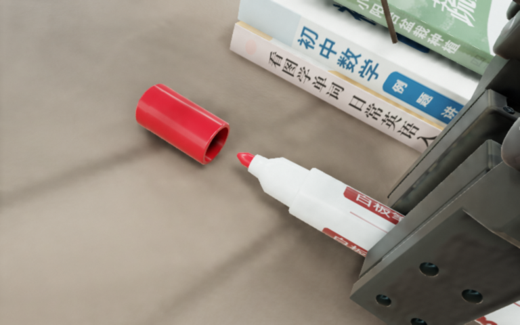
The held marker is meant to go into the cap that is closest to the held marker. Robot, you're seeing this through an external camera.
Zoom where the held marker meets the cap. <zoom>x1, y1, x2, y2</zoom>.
<zoom>150, 60, 320, 230</zoom>
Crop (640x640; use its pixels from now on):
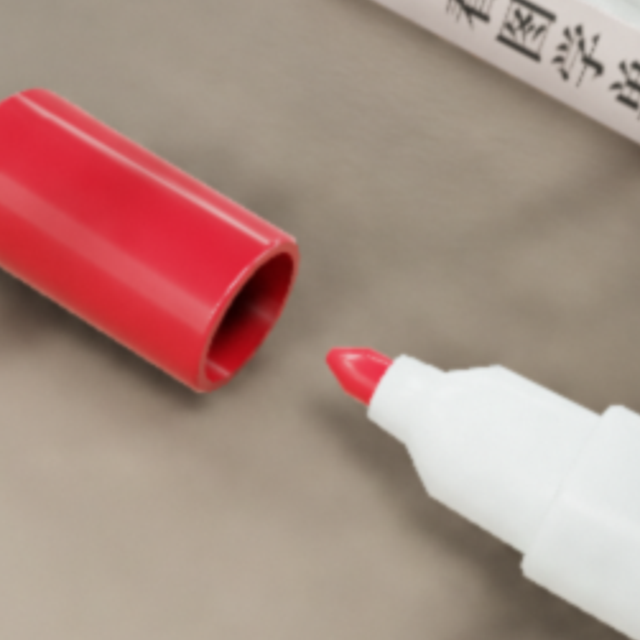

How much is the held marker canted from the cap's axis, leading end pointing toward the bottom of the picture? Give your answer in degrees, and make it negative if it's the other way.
2

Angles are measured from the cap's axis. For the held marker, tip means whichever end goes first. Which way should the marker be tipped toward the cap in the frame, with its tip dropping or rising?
rising

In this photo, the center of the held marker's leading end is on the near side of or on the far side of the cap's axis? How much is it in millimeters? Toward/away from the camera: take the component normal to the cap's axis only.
near side, 2 mm

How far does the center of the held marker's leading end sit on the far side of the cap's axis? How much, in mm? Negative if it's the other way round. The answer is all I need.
-2

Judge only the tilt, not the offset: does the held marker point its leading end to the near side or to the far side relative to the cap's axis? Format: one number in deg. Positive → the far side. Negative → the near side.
3

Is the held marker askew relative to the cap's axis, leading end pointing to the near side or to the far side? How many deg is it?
far side, 3°

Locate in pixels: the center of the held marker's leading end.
(330, 355)

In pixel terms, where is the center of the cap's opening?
(250, 317)

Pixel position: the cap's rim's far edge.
(268, 328)

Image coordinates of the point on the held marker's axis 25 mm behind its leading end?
(577, 492)

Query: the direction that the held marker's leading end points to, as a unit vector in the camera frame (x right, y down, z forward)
[-0.85, -0.47, 0.22]

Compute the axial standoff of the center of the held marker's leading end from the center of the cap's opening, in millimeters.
9 mm

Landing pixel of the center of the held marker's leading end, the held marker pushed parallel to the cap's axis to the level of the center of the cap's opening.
(249, 305)

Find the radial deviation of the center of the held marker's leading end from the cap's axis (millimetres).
2 mm
